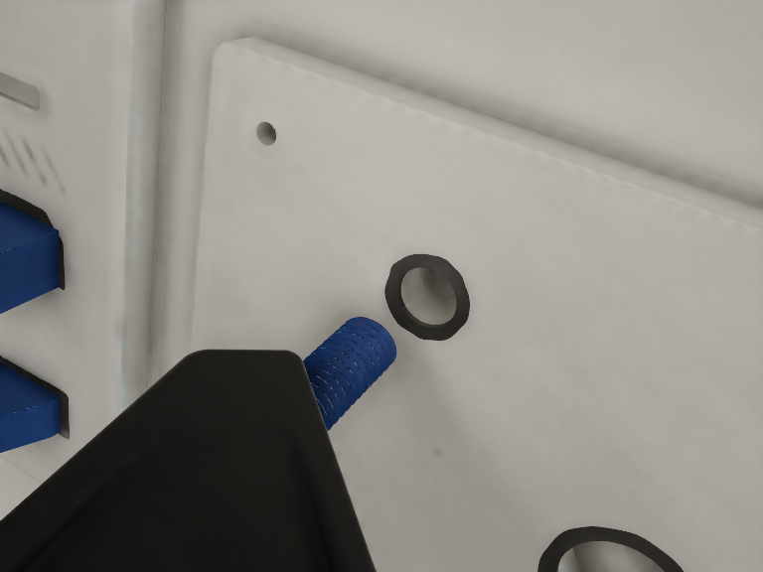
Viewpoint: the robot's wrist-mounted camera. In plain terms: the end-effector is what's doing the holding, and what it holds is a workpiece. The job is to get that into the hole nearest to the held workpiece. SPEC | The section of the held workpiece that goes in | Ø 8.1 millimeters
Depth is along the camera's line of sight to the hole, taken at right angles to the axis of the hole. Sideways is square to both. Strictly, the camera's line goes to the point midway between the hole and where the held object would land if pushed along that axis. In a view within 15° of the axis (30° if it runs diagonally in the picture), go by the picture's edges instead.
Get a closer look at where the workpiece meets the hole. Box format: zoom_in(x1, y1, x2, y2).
zoom_in(270, 240, 490, 460)
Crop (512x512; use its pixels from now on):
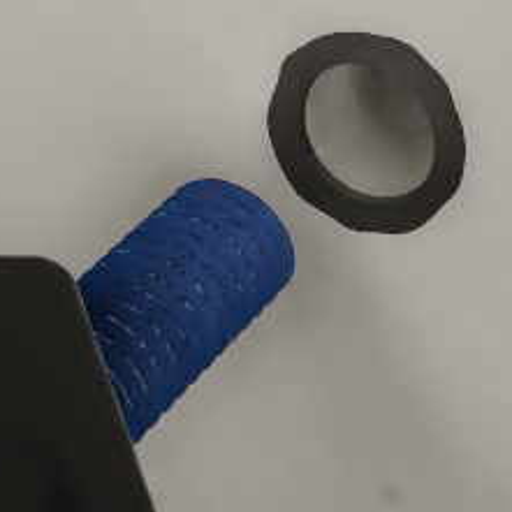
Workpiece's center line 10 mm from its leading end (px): [128, 336]

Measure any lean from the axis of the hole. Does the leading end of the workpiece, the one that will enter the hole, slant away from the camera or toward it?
toward

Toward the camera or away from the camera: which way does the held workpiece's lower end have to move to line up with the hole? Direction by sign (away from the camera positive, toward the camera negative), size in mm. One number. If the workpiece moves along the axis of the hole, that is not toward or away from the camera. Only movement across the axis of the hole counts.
-5

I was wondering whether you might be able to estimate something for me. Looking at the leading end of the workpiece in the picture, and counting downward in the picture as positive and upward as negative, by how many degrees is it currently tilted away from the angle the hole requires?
-1.7°
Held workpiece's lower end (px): [232, 238]

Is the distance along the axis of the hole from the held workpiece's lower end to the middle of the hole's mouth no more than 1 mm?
No
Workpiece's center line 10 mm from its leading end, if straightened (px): [137, 320]
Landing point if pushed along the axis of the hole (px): [312, 168]
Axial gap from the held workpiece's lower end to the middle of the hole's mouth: 10 mm
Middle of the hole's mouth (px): [364, 134]
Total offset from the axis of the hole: 5 mm
